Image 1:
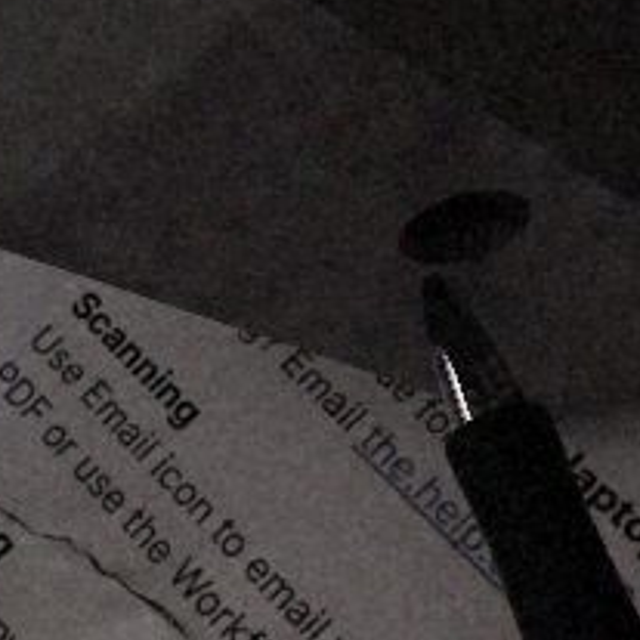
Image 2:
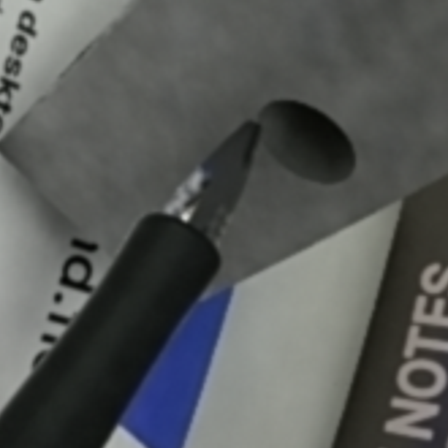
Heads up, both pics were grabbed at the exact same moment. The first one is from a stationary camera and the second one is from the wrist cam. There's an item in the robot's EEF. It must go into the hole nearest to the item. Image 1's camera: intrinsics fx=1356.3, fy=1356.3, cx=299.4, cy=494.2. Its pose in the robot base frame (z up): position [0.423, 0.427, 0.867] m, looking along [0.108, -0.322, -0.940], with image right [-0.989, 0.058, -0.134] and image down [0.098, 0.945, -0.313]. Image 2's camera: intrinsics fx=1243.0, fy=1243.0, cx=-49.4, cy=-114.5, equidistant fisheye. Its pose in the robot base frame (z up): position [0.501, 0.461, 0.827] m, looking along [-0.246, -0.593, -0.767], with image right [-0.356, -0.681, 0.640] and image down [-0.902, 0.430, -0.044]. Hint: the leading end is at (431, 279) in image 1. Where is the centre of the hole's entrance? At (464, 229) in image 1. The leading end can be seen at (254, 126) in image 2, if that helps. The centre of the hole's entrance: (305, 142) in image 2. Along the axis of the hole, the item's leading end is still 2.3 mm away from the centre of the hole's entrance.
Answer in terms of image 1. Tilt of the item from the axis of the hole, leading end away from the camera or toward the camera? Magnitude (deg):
3° toward
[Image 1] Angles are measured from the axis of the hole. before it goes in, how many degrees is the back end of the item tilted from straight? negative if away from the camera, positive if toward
-3°
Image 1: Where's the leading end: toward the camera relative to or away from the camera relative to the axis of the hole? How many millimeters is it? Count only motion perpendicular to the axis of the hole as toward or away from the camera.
5 mm away
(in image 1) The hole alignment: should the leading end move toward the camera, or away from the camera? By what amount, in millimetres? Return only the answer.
5 mm toward
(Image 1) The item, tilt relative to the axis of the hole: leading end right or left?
Left
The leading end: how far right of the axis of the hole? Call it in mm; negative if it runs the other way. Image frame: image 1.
-5
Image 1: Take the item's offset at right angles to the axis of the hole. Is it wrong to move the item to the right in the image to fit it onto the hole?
No
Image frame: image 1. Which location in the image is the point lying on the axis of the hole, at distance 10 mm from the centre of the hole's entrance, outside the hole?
(486, 312)
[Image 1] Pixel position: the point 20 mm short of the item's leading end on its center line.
(500, 441)
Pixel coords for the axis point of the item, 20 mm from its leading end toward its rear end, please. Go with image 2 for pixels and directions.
(174, 251)
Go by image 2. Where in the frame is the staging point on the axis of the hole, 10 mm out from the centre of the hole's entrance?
(266, 197)
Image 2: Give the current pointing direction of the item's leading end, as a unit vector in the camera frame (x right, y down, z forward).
[0.58, -0.66, 0.48]
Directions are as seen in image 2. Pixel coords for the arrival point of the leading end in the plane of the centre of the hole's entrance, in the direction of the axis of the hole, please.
(263, 114)
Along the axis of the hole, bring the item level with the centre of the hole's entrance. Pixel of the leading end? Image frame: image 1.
(427, 260)
